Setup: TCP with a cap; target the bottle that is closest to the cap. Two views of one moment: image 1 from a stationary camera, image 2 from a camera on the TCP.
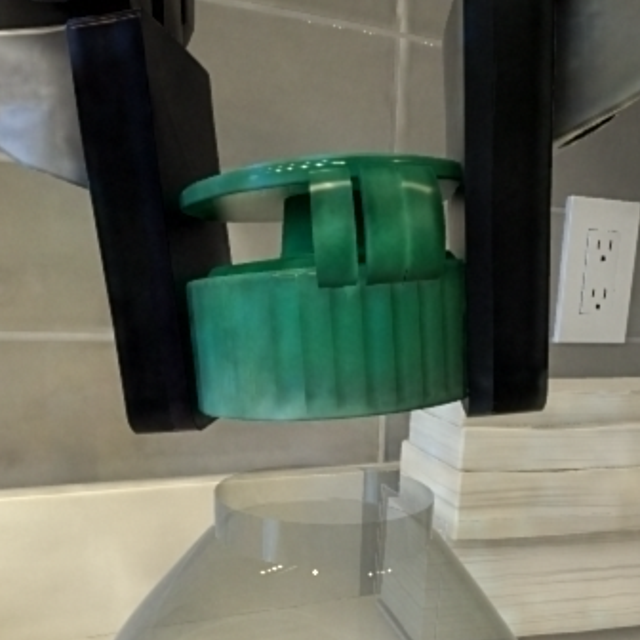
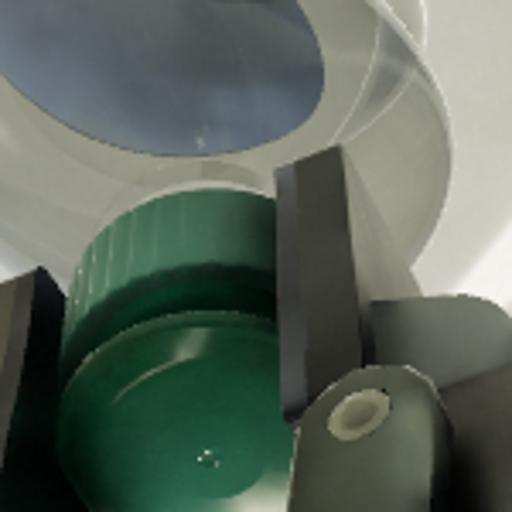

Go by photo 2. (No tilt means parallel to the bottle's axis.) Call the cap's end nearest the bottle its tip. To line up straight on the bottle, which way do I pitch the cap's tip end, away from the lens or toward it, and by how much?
Away from the lens, 3°
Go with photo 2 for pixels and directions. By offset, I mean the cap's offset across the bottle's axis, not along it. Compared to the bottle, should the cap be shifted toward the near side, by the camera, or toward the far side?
Toward the far side, 2.0 mm.
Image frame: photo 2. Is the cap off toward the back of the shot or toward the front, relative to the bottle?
Toward the front
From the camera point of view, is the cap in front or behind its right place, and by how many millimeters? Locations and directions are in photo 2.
In front, 2.0 mm
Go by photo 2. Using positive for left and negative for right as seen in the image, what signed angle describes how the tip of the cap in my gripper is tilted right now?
-5°
